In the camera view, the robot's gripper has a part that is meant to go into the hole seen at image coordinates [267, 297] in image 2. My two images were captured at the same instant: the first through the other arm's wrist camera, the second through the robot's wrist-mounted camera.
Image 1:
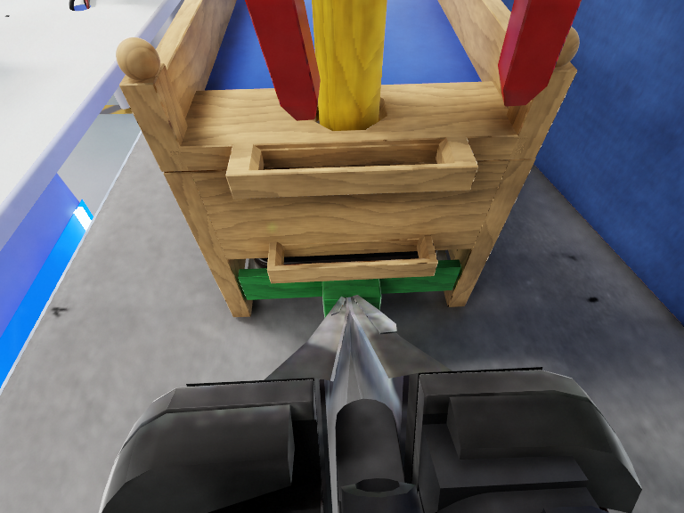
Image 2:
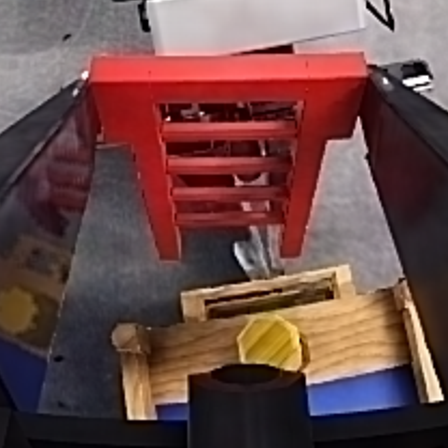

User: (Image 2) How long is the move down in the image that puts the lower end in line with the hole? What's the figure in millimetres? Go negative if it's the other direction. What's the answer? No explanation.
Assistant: 12.0
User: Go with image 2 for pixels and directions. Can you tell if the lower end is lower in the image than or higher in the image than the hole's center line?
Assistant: Higher
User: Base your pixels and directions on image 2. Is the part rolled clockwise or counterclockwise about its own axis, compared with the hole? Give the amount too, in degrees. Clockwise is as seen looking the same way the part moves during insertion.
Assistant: 6° clockwise
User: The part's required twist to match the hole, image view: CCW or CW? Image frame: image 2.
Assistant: CCW
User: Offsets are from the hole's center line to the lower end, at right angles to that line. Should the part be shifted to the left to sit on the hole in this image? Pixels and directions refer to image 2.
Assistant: No
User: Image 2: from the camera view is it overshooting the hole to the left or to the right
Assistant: to the left
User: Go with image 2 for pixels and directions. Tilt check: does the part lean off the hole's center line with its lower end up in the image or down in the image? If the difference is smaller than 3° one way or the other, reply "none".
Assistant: Down
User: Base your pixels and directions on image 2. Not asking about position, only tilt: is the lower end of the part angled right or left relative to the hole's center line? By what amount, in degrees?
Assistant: 6° left
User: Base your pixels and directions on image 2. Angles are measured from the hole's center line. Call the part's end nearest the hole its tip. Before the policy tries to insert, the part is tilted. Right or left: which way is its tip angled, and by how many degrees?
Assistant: Left, 6 degrees
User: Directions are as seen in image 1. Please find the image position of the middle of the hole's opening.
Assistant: (351, 152)
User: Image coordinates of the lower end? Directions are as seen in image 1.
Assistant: (406, 107)
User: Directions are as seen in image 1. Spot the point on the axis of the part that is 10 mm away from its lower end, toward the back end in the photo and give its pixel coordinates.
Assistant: (407, 58)
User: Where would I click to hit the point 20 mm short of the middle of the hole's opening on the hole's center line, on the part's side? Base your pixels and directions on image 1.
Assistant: (352, 74)
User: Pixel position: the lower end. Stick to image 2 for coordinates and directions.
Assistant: (229, 255)
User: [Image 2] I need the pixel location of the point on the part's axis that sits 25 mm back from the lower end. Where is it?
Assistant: (229, 224)
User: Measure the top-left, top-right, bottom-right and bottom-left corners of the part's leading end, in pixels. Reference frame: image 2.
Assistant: (164, 249), (294, 246), (295, 259), (164, 262)
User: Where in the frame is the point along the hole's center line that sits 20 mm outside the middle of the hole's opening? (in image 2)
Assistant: (264, 289)
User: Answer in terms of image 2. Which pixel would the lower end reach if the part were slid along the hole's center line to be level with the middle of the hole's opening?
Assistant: (235, 266)
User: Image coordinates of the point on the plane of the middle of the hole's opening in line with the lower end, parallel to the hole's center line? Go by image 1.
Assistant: (395, 187)
